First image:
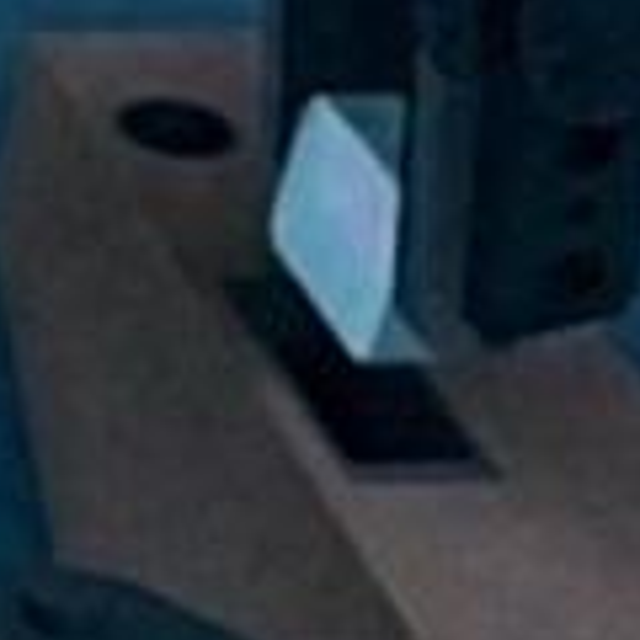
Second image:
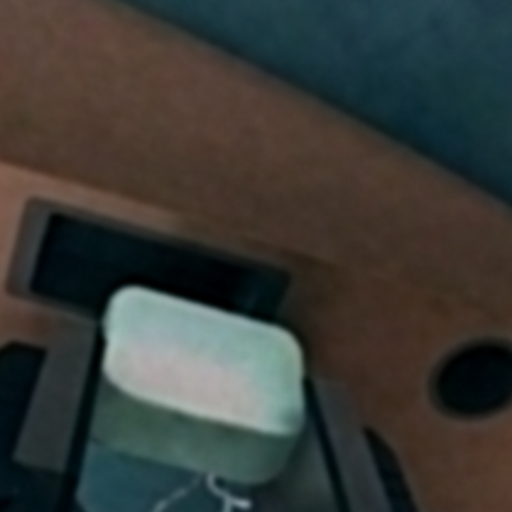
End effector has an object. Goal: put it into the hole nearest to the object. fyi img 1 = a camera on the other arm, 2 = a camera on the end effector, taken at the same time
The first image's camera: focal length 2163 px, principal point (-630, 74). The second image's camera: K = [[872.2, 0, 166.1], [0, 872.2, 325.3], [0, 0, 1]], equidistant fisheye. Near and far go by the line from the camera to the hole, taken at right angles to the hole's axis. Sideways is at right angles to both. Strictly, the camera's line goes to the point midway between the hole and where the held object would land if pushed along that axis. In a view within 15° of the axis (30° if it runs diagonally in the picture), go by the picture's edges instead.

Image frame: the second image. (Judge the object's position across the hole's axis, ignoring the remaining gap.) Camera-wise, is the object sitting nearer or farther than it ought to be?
farther
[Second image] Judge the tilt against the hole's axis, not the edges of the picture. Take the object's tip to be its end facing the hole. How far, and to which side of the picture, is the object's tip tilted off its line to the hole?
2° to the right
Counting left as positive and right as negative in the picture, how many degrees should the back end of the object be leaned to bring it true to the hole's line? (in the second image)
-2°
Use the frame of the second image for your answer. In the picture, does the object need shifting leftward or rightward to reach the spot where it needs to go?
It needs shifting leftward.
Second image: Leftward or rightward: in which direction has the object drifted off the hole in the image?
Rightward
